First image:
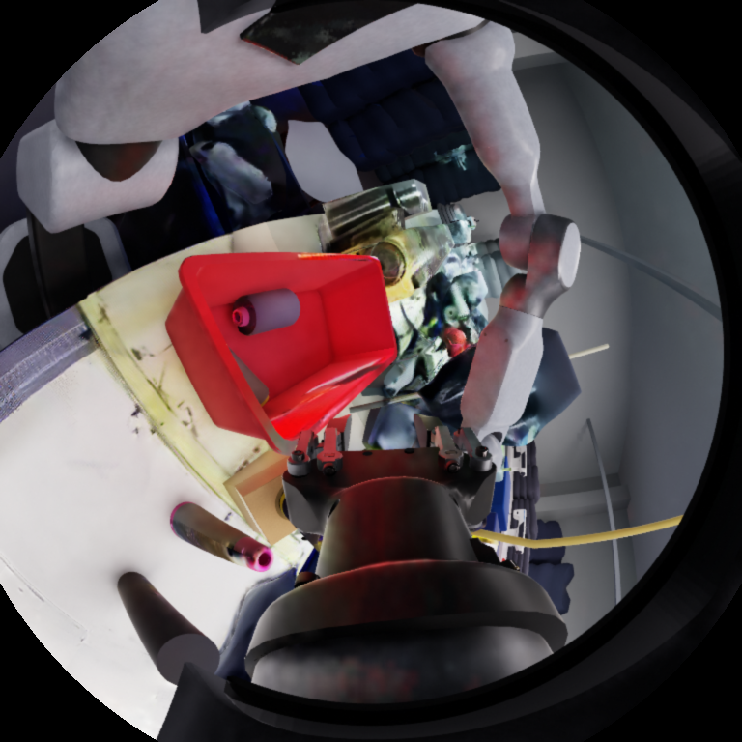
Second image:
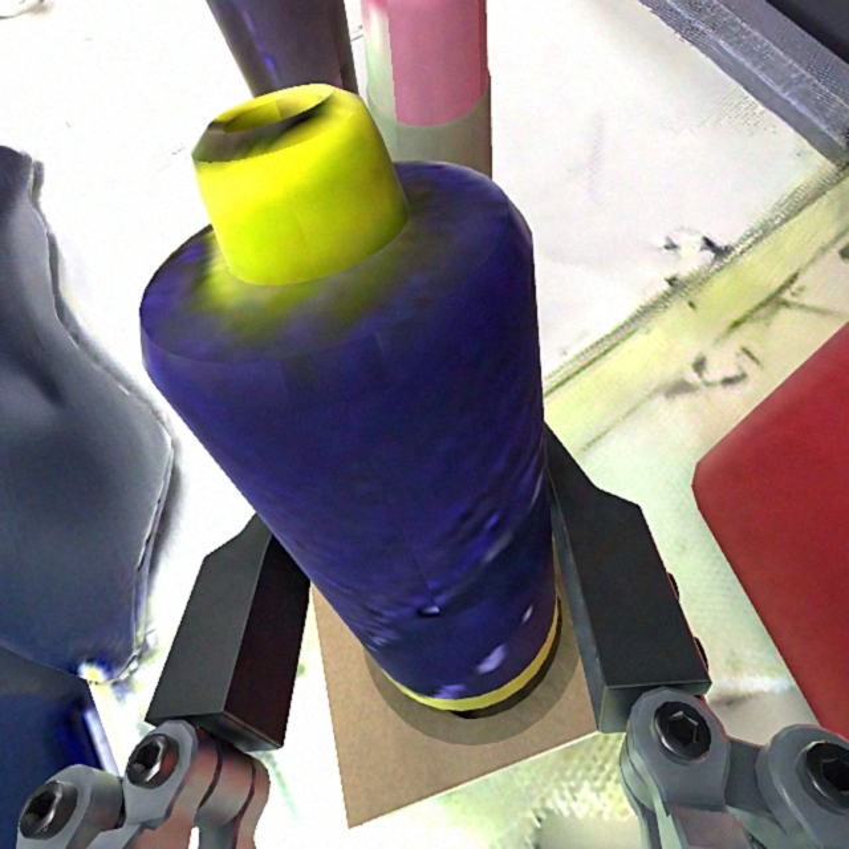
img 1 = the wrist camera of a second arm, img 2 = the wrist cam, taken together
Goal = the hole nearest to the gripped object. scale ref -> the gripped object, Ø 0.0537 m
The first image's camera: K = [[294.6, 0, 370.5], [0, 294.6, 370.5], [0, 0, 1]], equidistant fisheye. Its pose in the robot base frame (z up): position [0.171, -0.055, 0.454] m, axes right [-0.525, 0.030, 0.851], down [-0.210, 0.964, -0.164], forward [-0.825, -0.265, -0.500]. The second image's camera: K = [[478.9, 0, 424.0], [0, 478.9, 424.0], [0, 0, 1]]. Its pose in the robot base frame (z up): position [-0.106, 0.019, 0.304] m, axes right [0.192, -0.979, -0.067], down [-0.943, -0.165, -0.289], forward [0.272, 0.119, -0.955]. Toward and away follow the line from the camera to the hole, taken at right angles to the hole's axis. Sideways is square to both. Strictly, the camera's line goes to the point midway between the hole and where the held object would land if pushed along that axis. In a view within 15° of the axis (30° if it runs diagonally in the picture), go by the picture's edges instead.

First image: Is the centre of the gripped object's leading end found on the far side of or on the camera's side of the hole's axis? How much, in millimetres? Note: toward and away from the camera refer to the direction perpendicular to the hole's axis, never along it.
Camera's side, 0.2 mm
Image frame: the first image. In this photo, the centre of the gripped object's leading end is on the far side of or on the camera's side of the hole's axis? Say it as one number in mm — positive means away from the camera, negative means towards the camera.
-0.2
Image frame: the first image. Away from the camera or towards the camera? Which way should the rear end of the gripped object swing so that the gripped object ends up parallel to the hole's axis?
Away
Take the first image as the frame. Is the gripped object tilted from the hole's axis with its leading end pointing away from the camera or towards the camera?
Away
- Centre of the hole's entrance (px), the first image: [296, 500]
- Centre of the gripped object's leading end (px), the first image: [298, 502]
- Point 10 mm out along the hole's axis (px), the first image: [300, 503]
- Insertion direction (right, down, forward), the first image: [-0.68, -0.07, 0.73]
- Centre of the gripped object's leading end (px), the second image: [458, 601]
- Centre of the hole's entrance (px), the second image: [465, 609]
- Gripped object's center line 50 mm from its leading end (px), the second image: [423, 505]
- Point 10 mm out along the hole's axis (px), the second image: [456, 601]
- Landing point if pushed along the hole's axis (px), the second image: [464, 607]
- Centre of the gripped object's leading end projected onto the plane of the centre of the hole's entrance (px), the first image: [296, 500]
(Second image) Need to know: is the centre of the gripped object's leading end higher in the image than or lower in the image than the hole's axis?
Higher
